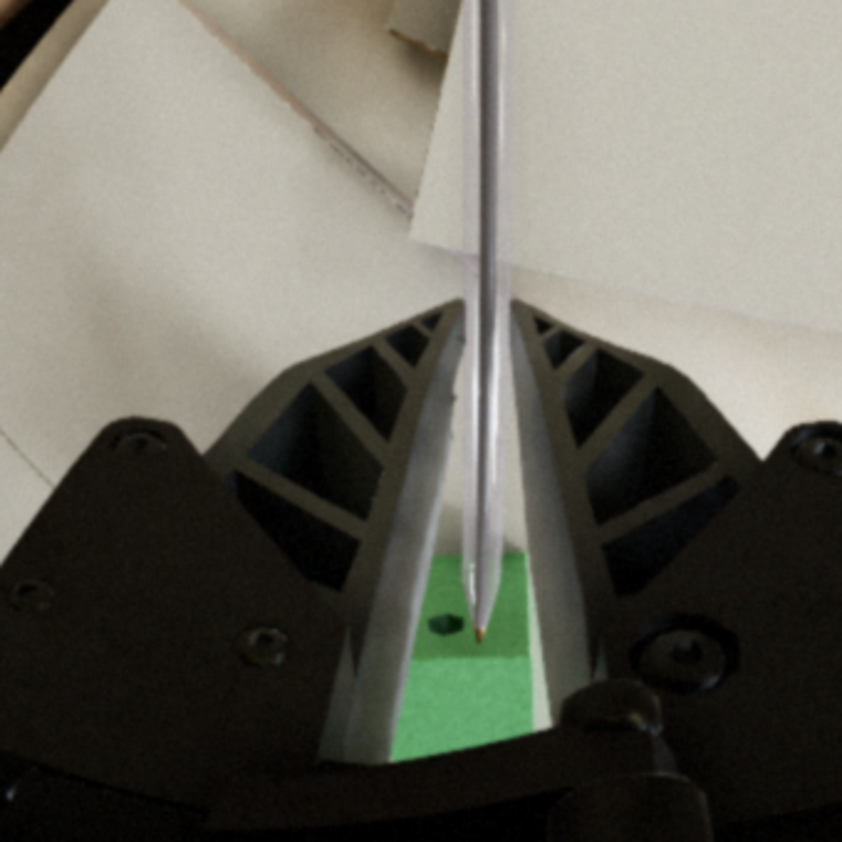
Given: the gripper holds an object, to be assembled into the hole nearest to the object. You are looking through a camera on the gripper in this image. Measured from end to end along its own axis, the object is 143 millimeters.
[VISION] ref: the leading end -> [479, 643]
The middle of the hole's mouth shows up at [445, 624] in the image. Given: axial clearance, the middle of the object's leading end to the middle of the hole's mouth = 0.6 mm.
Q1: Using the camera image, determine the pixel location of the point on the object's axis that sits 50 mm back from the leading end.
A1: [484, 442]
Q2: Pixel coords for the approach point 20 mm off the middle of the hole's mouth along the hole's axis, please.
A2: [437, 545]
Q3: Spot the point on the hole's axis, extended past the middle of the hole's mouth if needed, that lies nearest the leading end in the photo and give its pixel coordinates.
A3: [445, 622]
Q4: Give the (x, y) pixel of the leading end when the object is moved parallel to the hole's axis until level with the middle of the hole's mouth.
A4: [479, 646]
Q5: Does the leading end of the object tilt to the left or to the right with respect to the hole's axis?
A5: left
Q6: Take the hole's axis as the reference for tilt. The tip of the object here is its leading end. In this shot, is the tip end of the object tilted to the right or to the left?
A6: It's tilted to the left.
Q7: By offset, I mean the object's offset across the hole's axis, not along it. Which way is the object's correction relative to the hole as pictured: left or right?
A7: Left
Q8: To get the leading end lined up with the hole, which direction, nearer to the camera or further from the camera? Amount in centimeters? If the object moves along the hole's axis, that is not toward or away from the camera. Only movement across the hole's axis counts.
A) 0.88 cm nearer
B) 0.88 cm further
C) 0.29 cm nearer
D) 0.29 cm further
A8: B
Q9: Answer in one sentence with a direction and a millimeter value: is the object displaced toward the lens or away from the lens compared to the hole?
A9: It is displaced 8.8 mm toward the lens.
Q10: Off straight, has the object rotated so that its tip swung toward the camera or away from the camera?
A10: Away from the camera
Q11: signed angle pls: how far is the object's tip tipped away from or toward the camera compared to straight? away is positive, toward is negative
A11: +12°
